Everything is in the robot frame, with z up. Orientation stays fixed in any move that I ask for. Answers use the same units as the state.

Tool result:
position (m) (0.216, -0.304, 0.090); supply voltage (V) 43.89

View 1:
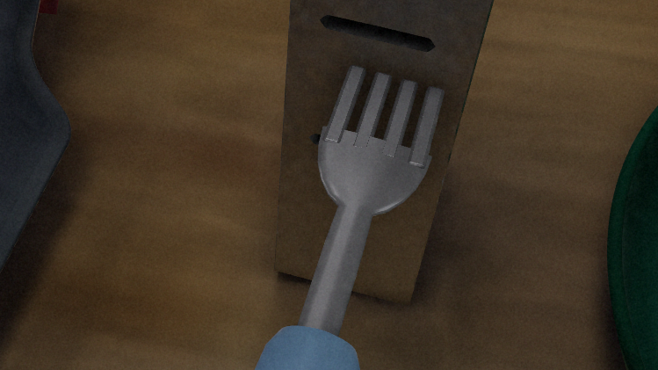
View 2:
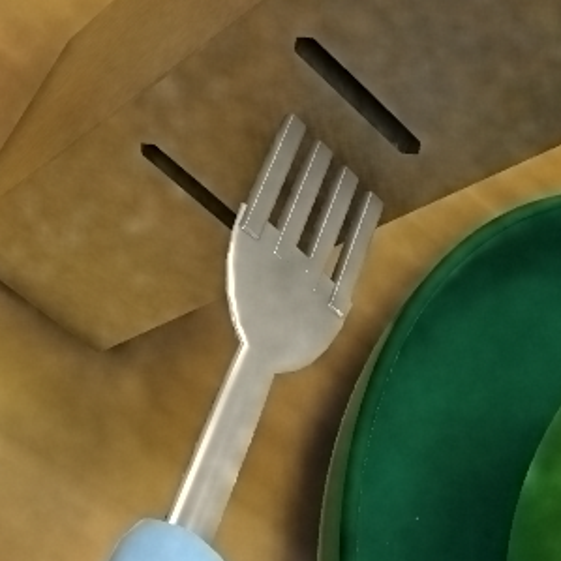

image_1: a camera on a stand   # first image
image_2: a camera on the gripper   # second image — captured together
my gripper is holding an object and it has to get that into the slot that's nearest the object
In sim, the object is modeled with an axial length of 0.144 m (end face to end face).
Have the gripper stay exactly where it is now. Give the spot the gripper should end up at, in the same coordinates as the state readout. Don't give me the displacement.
(0.216, -0.304, 0.090)
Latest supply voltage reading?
43.89 V
